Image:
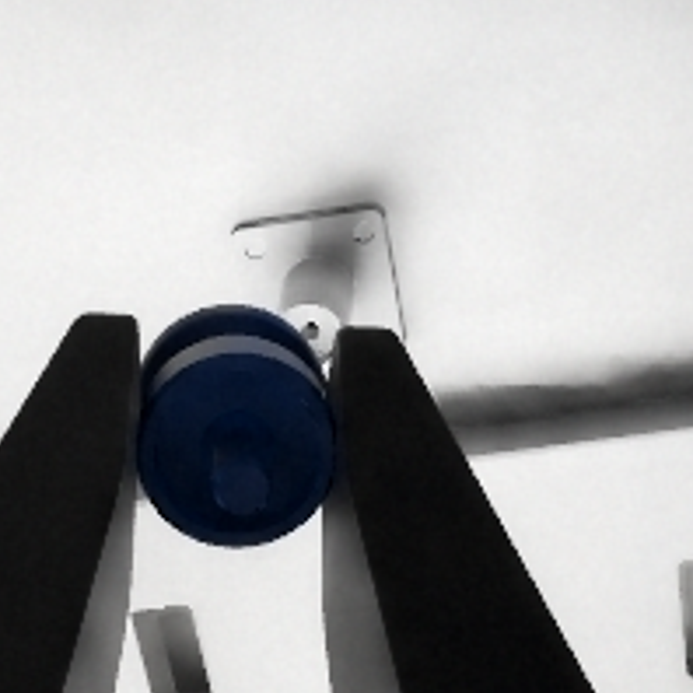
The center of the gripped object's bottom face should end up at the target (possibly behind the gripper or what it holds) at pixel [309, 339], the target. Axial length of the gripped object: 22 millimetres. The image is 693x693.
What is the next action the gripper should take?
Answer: Tilt the gripped object's back end 7° to the left and 11° further from the camera, pivoting on its leading end. Shift the gripped object 5.5 mm to the right and 8.0 mm further from the camera. Then slide it straight on.
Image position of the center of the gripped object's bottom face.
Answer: [230, 396]
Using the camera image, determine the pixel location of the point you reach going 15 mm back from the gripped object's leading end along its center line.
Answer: [238, 453]
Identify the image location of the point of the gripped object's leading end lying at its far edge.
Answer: [211, 486]
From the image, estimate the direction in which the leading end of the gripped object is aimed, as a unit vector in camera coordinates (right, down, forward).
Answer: [-0.11, -0.24, 0.96]
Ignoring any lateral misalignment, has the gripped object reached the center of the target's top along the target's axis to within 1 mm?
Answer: No
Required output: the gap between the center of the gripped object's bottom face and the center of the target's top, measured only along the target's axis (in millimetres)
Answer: 36.1
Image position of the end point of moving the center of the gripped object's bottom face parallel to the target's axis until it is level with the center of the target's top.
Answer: [275, 255]
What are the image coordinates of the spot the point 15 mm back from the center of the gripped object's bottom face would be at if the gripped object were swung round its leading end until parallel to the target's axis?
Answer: [203, 486]
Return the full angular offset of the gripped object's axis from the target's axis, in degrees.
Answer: 13
